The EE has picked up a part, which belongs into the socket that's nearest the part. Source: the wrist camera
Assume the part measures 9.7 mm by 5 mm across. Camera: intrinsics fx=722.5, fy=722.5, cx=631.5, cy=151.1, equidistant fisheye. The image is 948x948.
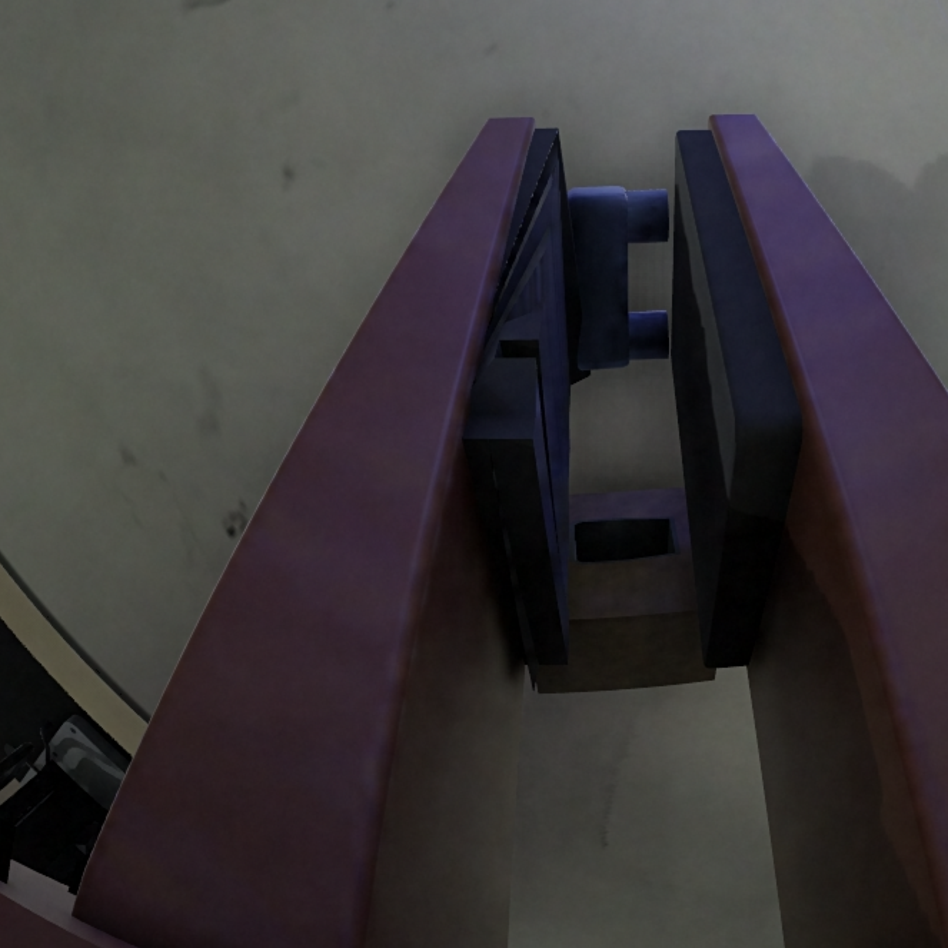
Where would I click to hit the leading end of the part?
(620, 362)

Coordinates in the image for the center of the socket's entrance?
(623, 539)

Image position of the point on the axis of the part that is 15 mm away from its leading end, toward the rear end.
(616, 222)

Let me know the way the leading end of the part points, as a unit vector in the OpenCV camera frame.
[0.02, 0.98, 0.20]

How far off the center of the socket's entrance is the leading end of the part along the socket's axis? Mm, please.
18 mm

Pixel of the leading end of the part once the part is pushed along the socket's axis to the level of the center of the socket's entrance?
(620, 486)

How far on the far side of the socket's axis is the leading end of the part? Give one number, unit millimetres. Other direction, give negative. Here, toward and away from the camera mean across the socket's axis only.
+8

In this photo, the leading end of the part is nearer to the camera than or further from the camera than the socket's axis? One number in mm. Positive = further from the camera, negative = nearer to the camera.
+8

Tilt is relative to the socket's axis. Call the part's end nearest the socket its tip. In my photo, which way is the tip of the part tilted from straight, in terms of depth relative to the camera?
Toward the camera

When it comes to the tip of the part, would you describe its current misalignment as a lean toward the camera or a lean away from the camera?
Toward

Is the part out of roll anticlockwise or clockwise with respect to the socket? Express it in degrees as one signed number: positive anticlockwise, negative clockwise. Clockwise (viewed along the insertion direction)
-1.7

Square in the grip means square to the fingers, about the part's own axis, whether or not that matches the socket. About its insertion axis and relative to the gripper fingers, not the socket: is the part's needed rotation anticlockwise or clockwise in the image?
clockwise

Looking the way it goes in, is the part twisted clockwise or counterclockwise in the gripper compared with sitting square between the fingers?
It's twisted counterclockwise in the gripper.
